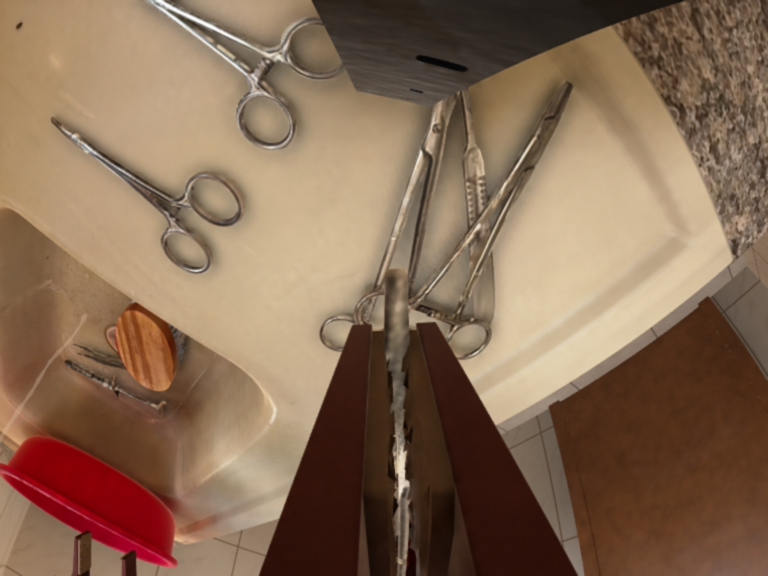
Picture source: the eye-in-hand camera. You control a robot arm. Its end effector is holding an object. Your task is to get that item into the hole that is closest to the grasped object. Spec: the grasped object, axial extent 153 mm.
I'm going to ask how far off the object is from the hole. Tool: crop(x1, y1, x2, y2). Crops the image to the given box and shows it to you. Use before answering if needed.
crop(180, 0, 620, 440)
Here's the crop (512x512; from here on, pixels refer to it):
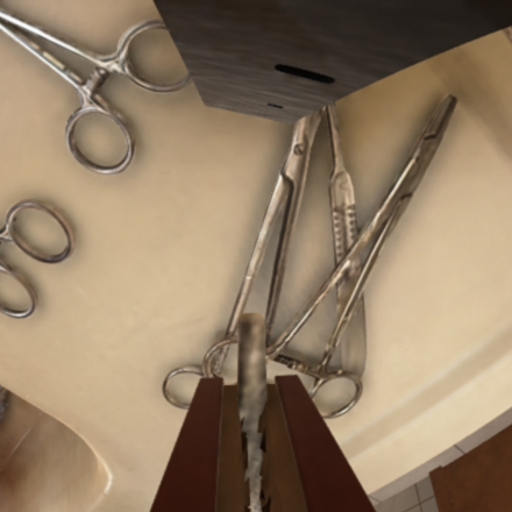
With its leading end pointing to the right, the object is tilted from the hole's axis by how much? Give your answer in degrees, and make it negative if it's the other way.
-13
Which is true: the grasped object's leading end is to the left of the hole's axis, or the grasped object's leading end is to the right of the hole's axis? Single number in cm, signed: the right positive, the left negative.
0.04
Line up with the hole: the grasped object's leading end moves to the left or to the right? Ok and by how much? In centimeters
0.04 cm left
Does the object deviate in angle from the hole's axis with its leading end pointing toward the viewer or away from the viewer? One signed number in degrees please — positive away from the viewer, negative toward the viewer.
-7
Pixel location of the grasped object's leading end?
(251, 314)
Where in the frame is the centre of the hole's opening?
(304, 73)
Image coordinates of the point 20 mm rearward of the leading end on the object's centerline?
(252, 443)
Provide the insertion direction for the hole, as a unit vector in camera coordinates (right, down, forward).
[0.21, -0.90, -0.37]
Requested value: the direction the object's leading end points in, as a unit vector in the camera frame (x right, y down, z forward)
[-0.03, -0.89, -0.46]
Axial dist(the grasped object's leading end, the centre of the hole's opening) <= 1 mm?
no
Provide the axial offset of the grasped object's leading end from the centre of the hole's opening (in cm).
2.88
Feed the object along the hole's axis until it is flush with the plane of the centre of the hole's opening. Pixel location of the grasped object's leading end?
(309, 70)
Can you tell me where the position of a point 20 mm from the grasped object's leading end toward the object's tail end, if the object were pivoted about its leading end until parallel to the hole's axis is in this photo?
(218, 448)
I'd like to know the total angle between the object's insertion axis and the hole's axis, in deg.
15
